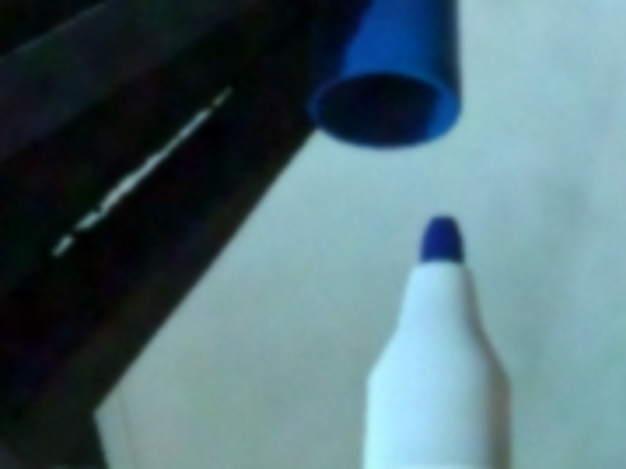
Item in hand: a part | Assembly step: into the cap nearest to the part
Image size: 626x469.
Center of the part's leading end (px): (442, 216)
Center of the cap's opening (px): (384, 110)
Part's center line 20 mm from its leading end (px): (439, 409)
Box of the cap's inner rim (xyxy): [317, 73, 451, 145]
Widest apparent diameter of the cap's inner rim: 135 px
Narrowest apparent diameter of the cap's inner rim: 72 px
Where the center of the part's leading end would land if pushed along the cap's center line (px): (442, 102)
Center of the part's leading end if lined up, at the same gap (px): (381, 223)
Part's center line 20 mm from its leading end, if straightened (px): (441, 410)

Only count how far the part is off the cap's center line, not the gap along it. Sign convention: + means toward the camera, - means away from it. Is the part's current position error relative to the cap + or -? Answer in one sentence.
The error is +.

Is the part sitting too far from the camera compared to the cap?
No

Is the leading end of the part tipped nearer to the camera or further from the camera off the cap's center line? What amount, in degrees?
Further, 1 degree

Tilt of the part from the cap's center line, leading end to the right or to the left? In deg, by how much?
Right, 1 degree

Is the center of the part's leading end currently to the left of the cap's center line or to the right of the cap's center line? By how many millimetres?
Right, 5.8 mm
